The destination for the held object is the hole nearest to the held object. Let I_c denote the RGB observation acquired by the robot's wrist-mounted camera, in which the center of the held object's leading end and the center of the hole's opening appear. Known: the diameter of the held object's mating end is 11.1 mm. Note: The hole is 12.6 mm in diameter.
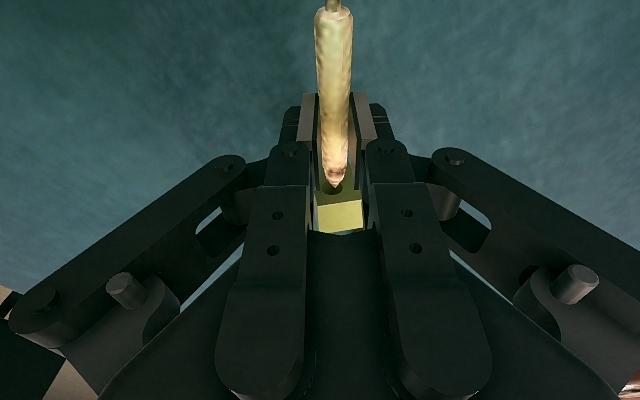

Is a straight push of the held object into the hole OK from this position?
Not yet. Tilt the held object's tail end 12.6° away from the viewer, pivoting on its leading end. Move the held object 1.7 mm to the left and 2.3 mm away from the viewer. Then slide it straight in.
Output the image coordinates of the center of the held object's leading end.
(334, 186)
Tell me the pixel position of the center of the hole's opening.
(331, 187)
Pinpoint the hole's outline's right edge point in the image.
(342, 187)
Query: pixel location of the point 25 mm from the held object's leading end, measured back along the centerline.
(334, 156)
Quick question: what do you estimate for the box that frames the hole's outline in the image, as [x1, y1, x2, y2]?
[321, 180, 342, 195]
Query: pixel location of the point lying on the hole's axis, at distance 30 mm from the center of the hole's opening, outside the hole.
(331, 143)
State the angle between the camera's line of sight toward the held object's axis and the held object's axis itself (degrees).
36.8°
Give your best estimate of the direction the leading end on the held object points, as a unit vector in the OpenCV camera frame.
[0.05, 0.56, 0.83]
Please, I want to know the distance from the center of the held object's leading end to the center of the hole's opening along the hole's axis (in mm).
3.0 mm
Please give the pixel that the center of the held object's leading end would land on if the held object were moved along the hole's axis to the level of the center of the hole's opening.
(334, 190)
